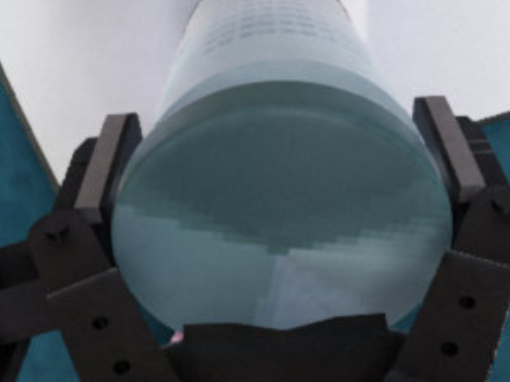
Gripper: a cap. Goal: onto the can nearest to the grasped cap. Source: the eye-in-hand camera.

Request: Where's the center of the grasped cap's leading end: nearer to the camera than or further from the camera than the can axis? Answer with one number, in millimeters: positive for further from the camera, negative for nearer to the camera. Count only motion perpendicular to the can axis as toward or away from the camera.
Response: -0.5
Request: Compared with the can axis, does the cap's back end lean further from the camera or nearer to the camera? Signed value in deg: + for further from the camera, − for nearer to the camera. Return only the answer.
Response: 11
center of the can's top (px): [285, 205]
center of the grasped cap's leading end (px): [281, 222]
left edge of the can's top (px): [135, 216]
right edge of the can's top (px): [434, 192]
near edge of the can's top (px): [273, 58]
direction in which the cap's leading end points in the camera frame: [-0.06, -0.61, 0.79]
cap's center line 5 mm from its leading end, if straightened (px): [282, 235]
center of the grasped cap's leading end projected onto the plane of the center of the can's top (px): [279, 203]
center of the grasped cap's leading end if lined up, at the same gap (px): [286, 224]
